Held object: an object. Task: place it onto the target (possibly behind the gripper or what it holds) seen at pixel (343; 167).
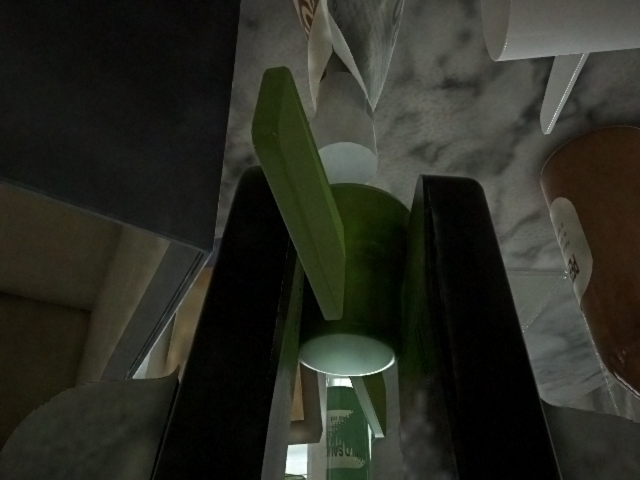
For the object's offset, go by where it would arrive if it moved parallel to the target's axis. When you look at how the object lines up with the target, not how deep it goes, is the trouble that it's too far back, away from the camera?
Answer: Yes

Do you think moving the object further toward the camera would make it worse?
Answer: No

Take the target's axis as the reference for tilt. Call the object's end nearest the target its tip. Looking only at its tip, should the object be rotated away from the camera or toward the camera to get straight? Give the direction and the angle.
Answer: Toward the camera, 2.4°

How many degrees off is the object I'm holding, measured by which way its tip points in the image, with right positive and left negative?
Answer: 4.0°
